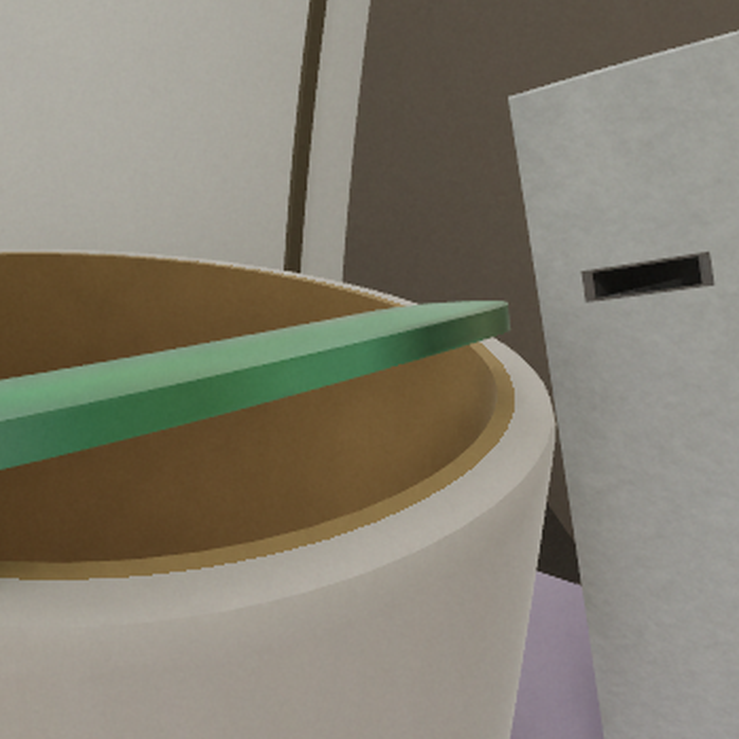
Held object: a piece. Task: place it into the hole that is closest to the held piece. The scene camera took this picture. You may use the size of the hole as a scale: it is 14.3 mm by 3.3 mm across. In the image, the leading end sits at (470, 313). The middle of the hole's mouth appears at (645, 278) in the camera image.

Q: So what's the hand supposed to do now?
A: Turn the piece 4 deg counterclockwise, as seen from its back end. Then push it straight in.
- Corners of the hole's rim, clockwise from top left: (592, 272), (697, 256), (702, 284), (596, 298)
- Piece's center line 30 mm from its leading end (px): (154, 385)
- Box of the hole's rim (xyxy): [592, 256, 702, 298]

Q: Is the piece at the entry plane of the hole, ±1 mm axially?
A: No
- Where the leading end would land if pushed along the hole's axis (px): (642, 277)
